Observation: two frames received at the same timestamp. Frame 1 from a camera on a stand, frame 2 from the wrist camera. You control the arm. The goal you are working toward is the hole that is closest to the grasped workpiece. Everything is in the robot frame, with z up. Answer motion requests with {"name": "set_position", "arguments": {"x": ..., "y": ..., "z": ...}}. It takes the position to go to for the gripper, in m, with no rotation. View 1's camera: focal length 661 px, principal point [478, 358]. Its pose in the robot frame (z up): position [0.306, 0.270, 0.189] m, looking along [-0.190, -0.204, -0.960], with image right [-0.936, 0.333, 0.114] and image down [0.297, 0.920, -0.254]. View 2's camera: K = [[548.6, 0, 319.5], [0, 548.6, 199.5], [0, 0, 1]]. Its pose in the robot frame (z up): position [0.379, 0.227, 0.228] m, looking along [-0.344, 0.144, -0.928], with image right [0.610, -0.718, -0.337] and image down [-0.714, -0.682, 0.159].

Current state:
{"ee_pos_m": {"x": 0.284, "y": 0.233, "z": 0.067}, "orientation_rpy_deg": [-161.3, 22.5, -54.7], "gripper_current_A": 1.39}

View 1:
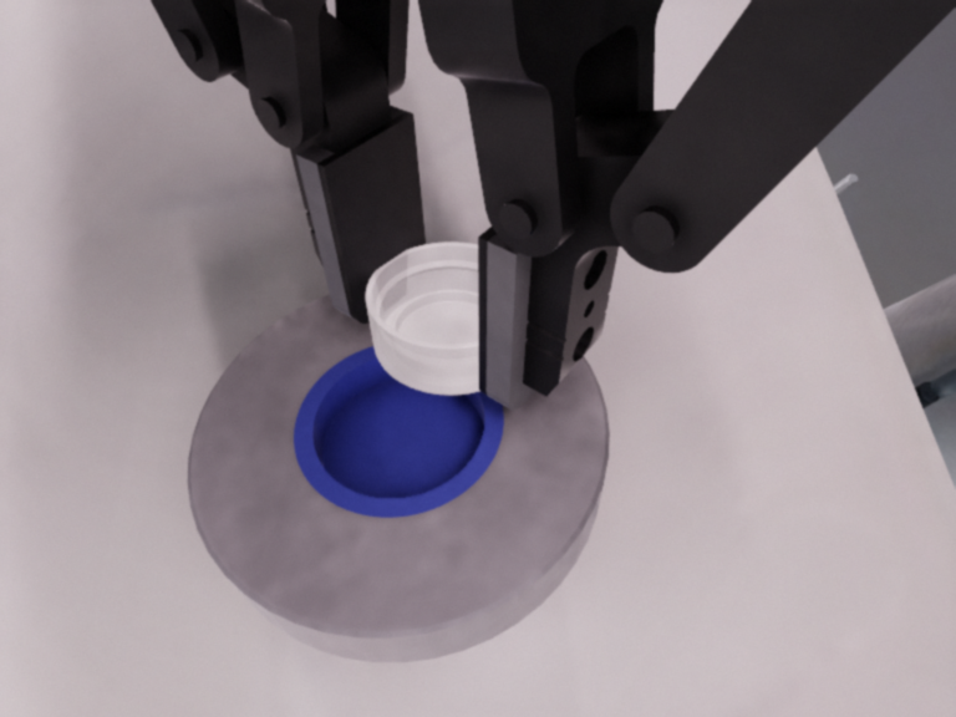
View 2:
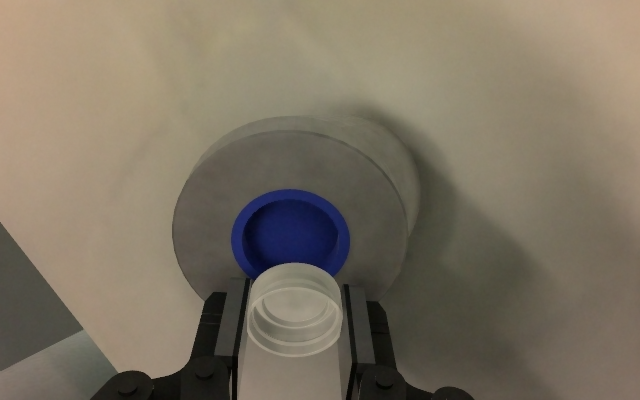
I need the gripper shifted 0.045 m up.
{"name": "set_position", "arguments": {"x": 0.284, "y": 0.233, "z": 0.112}}
